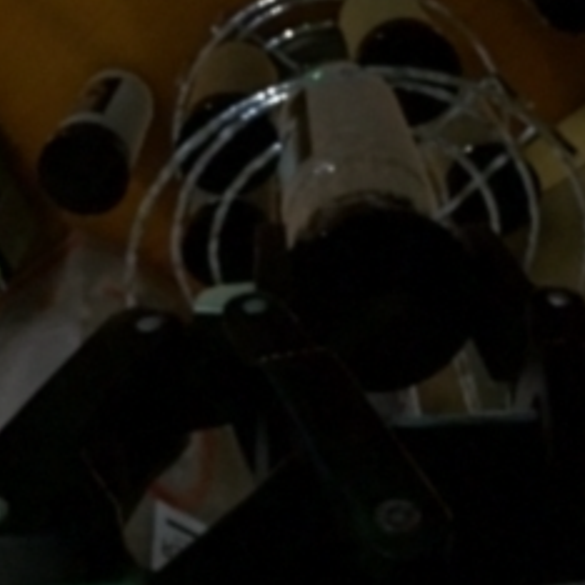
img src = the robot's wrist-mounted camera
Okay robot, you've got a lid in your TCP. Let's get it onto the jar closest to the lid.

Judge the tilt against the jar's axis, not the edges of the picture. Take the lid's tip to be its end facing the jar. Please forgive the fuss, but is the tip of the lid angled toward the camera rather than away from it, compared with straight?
No

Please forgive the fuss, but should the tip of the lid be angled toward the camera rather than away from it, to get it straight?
Yes

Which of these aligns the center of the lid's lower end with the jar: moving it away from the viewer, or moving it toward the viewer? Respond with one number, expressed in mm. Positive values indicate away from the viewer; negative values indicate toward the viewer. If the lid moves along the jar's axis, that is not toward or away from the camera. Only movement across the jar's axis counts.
0

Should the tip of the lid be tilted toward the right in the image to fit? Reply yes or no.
yes

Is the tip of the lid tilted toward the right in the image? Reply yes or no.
no

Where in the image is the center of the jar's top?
(362, 226)

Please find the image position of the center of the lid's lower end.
(375, 286)

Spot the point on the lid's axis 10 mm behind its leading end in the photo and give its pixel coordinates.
(381, 303)

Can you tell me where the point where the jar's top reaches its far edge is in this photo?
(374, 287)

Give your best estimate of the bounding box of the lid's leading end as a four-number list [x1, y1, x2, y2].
[280, 194, 467, 369]

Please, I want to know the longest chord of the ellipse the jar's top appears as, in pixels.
156 px

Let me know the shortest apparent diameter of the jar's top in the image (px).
131 px

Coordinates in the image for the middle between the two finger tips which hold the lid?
(371, 259)

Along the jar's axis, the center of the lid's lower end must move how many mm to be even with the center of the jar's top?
26 mm

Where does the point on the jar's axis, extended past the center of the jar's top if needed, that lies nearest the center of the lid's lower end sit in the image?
(374, 285)

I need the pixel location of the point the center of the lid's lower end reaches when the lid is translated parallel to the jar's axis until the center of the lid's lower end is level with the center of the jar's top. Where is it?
(363, 228)
